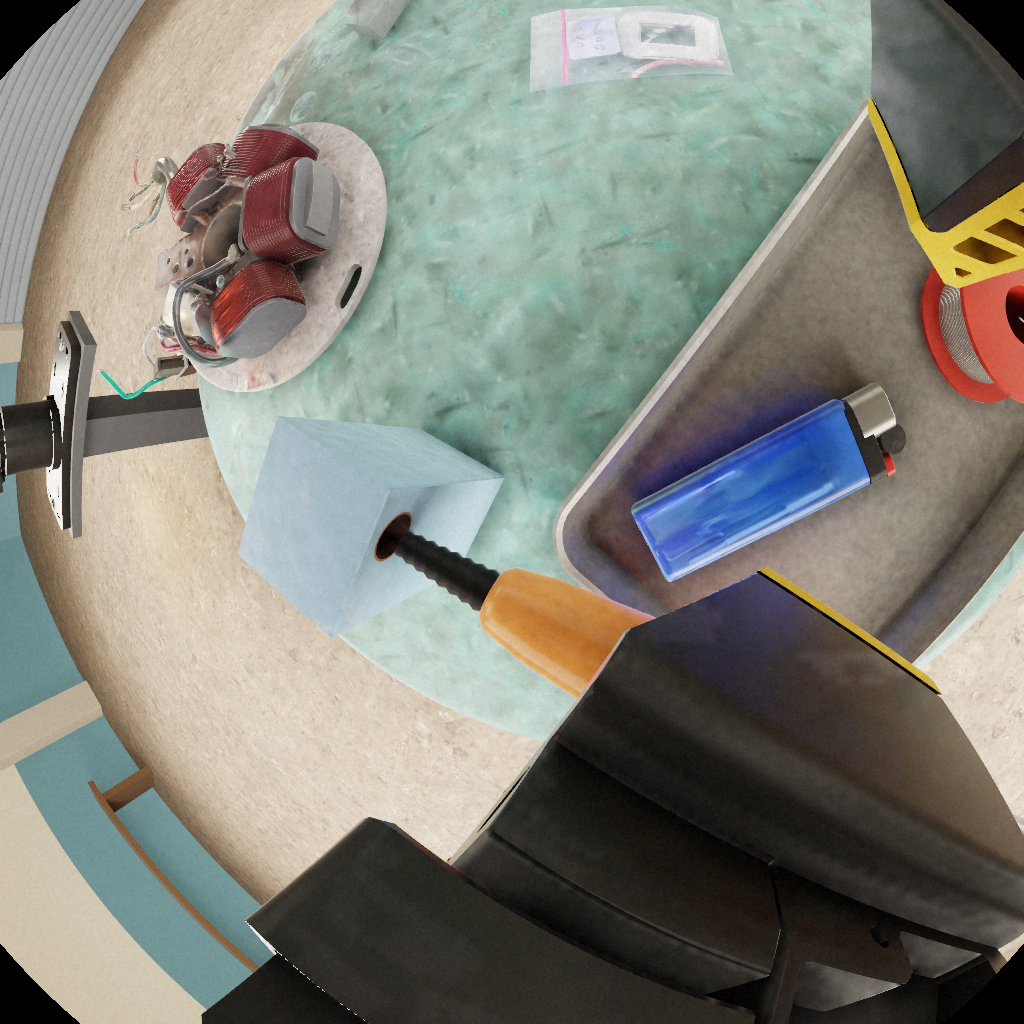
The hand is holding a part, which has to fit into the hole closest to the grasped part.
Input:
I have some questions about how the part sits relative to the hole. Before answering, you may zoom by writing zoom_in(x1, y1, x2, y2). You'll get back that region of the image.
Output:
zoom_in(350, 450, 590, 690)
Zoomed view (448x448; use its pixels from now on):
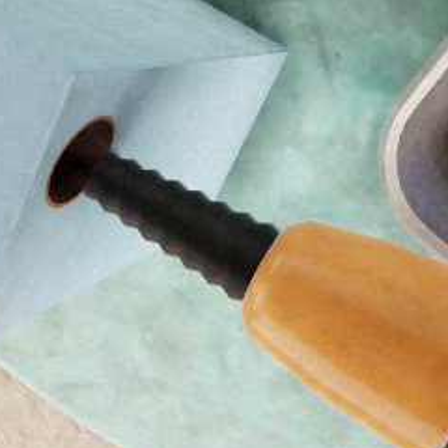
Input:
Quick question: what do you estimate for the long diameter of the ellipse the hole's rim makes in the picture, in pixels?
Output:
98
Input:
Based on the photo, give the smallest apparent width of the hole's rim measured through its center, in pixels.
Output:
39
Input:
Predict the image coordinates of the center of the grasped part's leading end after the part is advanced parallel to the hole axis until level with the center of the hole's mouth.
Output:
(90, 168)
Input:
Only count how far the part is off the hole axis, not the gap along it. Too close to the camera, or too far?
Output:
Too far.
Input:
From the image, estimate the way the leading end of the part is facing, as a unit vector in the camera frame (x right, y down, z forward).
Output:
[-0.87, -0.45, 0.20]
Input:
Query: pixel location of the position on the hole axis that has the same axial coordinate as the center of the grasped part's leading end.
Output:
(88, 167)
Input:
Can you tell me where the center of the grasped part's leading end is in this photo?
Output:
(97, 172)
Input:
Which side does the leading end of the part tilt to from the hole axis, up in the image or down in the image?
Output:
down
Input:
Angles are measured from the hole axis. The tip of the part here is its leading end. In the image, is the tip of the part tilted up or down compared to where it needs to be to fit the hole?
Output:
down
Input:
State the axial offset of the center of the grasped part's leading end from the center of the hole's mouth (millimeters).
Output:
1.1
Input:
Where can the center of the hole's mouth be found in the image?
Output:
(81, 162)
